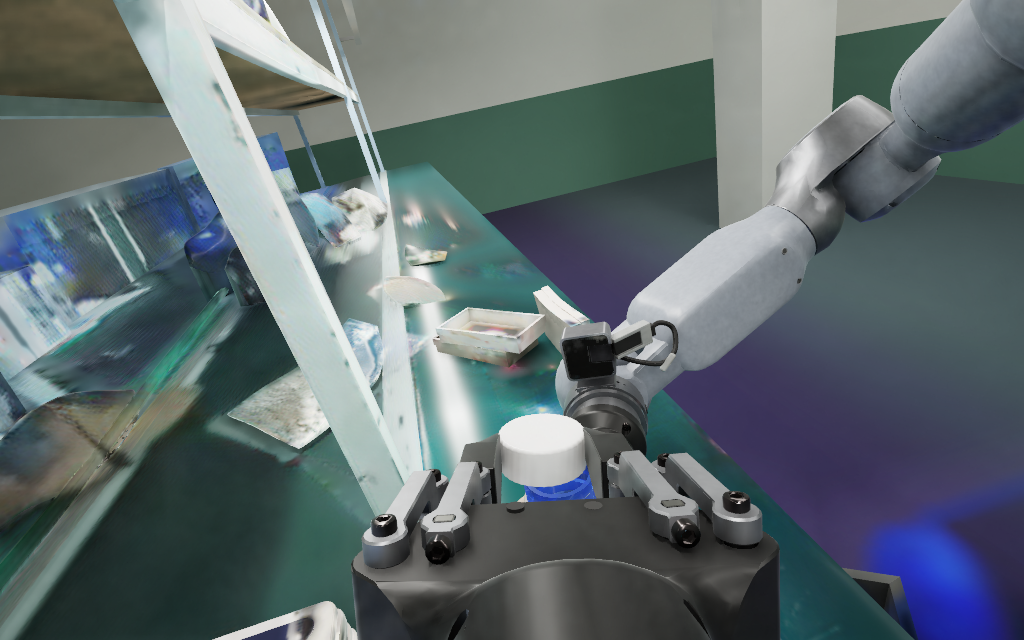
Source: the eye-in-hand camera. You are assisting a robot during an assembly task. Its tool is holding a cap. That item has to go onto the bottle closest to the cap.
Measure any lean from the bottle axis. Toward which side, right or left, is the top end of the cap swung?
right
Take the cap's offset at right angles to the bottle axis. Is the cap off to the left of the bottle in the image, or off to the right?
It's off to the left.
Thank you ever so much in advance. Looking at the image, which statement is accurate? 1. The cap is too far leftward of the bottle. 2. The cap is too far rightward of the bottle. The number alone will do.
1
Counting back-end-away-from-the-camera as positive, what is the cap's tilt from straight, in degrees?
9 degrees
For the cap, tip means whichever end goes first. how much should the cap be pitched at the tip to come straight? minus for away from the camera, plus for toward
-9°
